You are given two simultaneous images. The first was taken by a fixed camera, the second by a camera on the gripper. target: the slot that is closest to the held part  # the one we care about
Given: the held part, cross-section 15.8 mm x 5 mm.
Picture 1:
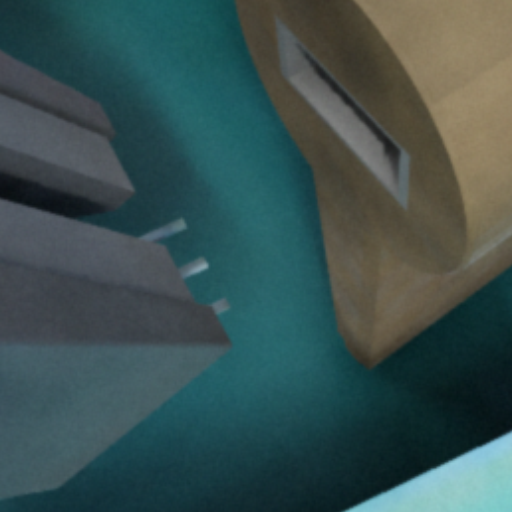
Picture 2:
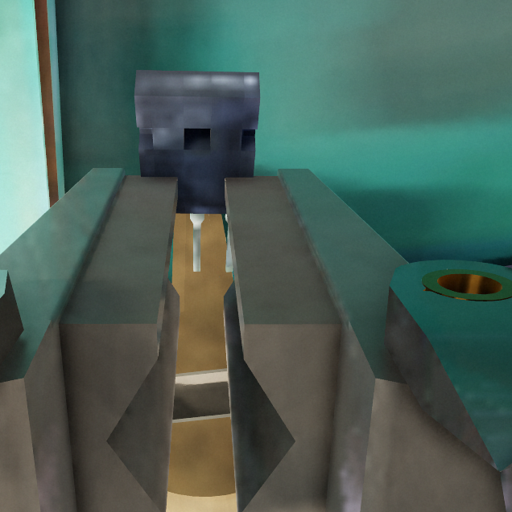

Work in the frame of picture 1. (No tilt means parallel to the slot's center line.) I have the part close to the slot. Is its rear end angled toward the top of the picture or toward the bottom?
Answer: Top

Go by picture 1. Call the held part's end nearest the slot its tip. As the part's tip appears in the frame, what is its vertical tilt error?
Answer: Tip tilted down

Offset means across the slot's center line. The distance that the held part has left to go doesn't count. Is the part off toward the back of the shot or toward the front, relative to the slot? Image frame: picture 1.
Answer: Toward the back

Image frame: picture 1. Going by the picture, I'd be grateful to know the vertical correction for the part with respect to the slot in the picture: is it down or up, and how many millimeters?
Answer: Up, 6 mm

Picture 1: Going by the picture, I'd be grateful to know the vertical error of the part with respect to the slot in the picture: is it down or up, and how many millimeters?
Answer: Down, 6 mm

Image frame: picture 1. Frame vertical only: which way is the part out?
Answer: Toward the bottom
